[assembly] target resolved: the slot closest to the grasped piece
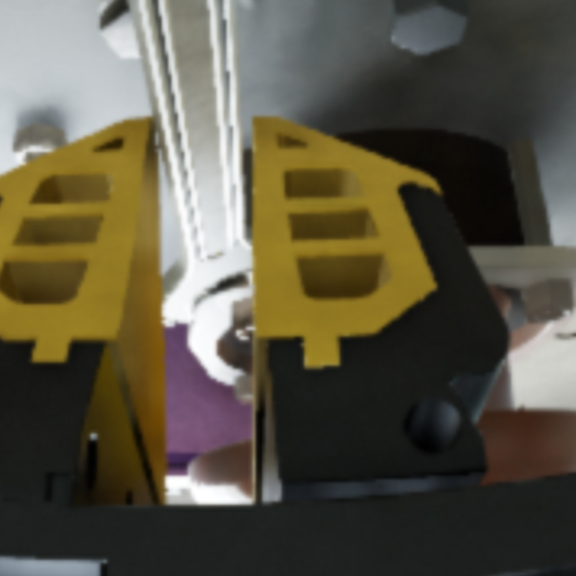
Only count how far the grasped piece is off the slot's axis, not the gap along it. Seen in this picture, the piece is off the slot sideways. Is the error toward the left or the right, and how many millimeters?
Toward the right, 7.8 mm

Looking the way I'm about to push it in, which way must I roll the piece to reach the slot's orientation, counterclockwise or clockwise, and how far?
Clockwise, 27°.

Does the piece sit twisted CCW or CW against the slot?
It sits twisted 27° CCW.

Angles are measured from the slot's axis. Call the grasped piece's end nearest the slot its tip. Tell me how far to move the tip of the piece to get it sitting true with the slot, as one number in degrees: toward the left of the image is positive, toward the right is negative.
2°

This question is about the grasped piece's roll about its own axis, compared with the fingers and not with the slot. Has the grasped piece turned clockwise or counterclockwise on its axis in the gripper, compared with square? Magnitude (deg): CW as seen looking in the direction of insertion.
counterclockwise, 27°

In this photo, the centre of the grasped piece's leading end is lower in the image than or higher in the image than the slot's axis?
higher

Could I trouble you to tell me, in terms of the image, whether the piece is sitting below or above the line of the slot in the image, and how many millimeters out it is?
Above, 18.9 mm

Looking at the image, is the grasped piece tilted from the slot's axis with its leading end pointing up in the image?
yes

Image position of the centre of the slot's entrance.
(203, 460)

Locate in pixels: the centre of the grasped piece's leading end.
(220, 296)

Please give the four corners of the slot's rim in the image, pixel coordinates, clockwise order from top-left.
(157, 452), (249, 452), (249, 468), (157, 468)

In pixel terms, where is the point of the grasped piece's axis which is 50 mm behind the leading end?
(211, 225)

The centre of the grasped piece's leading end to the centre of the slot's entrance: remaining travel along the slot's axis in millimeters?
Unclear when looking along the axis: probably 130 to 166 mm. A look from the side would help.

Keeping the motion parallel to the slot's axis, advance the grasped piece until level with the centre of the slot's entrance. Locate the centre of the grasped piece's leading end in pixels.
(222, 414)
